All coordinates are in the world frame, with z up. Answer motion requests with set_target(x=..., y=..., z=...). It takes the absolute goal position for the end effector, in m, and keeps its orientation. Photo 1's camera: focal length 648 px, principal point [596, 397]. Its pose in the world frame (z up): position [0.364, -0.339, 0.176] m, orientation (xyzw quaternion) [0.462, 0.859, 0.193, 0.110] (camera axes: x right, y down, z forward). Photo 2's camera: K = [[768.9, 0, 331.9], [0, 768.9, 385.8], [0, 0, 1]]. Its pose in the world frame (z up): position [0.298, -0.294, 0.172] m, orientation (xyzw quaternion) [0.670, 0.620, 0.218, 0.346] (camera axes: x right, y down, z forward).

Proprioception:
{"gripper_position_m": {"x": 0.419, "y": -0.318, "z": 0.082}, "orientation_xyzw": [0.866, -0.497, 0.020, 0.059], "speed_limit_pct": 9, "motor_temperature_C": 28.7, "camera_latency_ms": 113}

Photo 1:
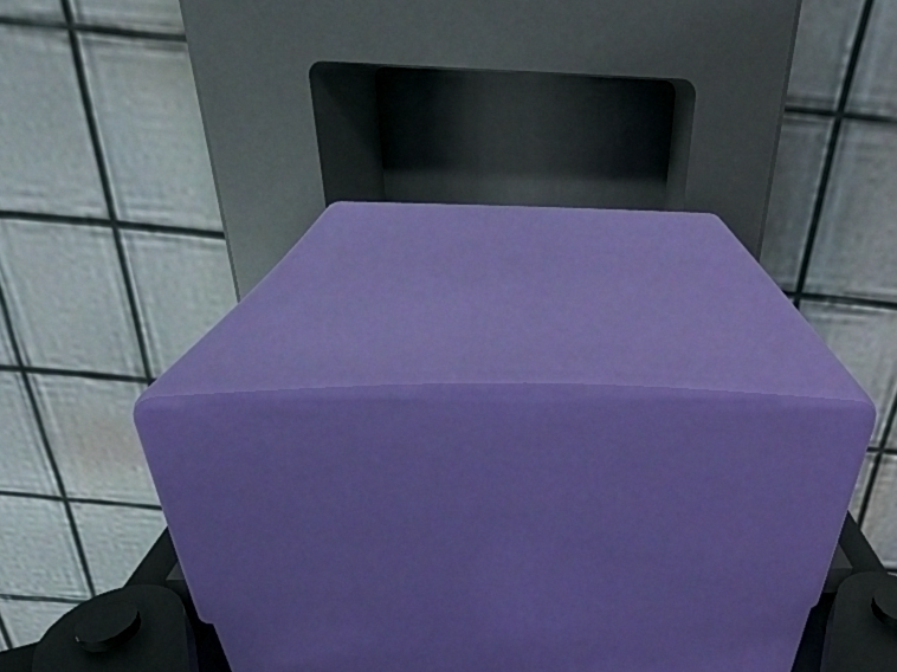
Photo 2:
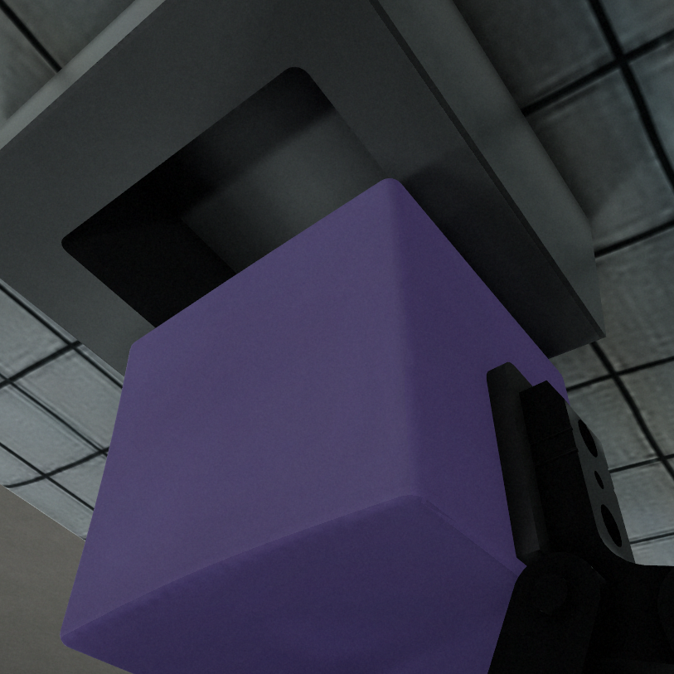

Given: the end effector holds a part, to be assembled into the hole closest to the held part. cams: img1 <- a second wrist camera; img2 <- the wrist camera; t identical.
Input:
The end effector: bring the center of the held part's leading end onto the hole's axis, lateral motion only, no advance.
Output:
set_target(x=0.404, y=-0.334, z=0.082)
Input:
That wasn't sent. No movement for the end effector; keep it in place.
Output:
set_target(x=0.419, y=-0.318, z=0.082)
